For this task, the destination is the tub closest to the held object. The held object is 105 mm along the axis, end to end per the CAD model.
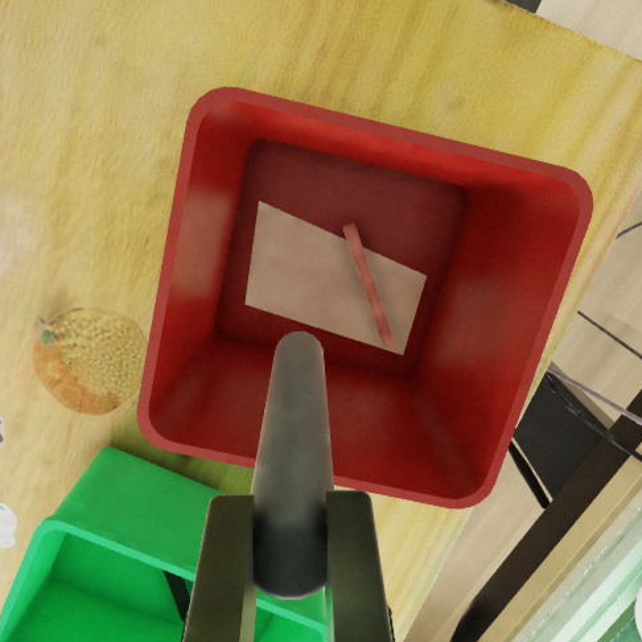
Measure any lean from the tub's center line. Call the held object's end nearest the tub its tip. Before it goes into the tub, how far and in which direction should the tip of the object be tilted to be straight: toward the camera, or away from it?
2° toward the camera

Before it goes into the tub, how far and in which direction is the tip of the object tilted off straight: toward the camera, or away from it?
2° away from the camera

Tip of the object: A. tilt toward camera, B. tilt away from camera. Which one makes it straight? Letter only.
A

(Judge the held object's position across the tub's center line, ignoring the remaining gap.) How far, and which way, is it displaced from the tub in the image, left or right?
19.5 mm left

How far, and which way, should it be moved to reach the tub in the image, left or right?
19.5 mm right

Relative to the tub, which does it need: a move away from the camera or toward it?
toward
